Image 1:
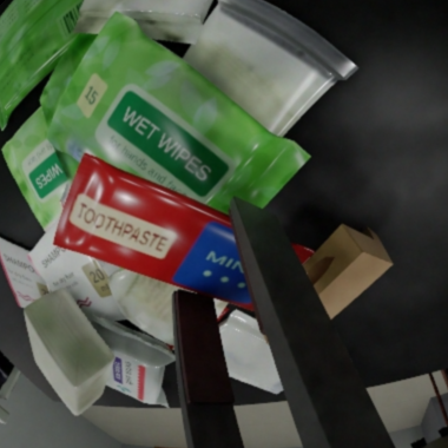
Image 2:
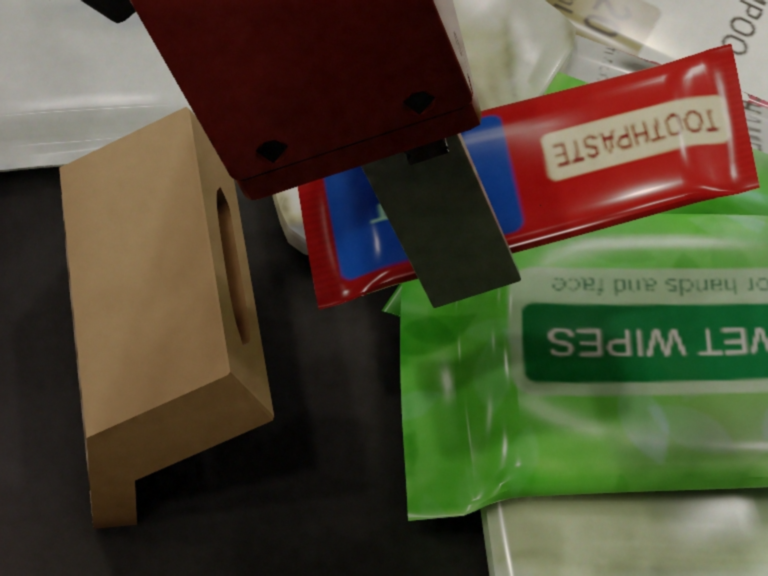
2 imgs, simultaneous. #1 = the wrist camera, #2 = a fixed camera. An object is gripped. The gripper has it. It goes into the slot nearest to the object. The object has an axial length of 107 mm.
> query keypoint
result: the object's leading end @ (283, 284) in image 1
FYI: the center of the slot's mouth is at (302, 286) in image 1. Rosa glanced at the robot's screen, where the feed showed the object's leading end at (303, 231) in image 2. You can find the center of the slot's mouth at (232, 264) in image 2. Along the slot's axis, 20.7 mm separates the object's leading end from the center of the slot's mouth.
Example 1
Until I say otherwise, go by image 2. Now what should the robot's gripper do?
Tilt the object's rear end 9.2° up in the image and 9.8° toward the camera, pivoting on its leading end. Shift the object 5.6 mm away from the camera. Then push it straight in.

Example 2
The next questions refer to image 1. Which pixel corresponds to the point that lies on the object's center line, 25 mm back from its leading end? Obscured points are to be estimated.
(239, 268)

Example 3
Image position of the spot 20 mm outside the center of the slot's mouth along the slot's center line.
(276, 282)

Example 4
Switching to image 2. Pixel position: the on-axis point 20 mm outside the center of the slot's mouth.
(307, 230)

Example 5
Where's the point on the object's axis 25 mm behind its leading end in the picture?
(408, 202)

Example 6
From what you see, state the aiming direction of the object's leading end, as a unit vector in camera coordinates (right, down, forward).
[-0.96, 0.26, 0.06]

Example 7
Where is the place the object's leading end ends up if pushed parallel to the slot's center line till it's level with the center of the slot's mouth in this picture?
(225, 267)

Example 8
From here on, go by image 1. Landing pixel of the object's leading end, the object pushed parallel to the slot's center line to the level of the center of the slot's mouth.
(310, 288)
